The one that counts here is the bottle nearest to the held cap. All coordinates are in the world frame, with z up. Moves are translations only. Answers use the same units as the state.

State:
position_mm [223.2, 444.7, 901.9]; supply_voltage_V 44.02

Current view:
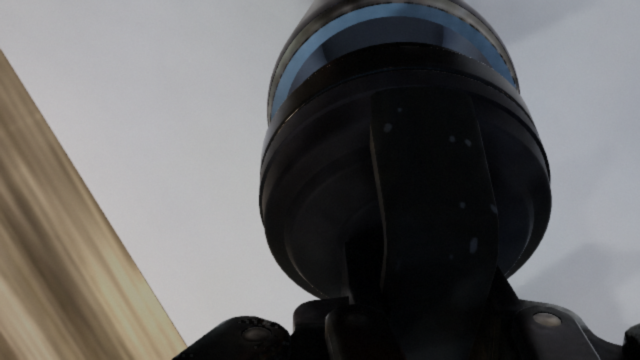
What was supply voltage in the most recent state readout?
44.02 V
